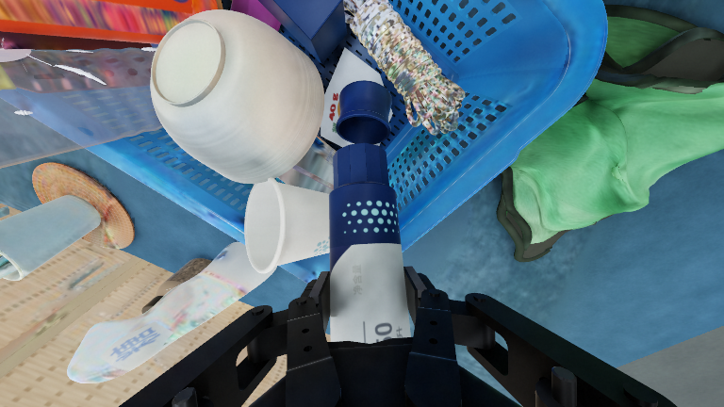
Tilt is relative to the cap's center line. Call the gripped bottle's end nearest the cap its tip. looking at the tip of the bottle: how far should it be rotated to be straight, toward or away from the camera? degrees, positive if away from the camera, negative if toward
-4°

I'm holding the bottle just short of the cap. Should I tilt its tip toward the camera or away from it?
Toward the camera.

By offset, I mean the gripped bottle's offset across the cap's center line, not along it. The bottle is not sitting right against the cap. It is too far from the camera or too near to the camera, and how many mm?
Too near to the camera, by 13.7 mm.

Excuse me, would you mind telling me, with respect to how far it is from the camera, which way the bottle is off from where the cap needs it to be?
Too near the camera

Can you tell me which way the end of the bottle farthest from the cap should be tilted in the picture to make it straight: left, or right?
Left

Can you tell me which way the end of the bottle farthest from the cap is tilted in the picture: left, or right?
Right
